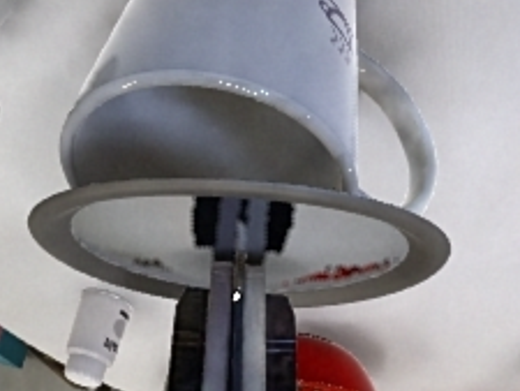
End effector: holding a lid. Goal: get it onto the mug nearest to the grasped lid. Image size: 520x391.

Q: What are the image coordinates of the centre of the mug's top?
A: (201, 193)
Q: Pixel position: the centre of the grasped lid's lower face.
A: (238, 253)
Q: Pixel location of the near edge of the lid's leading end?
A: (270, 185)
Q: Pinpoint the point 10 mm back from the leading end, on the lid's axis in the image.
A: (235, 293)
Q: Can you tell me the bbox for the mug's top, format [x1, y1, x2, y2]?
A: [57, 77, 354, 271]
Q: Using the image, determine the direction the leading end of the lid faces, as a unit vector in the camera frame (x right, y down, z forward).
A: [0.08, -0.82, 0.56]
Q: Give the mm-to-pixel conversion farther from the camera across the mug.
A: 2.2
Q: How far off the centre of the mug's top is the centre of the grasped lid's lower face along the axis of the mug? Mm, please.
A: 19 mm
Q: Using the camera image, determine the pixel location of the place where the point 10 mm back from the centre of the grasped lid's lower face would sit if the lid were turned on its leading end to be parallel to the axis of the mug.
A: (231, 288)
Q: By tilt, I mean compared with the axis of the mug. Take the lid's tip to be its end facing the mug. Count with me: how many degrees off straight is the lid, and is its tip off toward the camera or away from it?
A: 15 degrees, toward the camera.
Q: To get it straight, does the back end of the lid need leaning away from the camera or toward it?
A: Toward the camera
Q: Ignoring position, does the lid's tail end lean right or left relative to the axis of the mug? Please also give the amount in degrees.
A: right, 7°
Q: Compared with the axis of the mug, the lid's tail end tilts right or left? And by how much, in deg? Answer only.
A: right, 7°
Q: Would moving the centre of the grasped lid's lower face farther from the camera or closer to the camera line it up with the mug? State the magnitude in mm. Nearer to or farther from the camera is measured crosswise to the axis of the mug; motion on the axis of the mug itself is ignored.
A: farther, 5 mm
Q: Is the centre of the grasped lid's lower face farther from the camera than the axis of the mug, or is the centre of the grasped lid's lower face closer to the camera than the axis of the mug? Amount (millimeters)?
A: closer, 5 mm
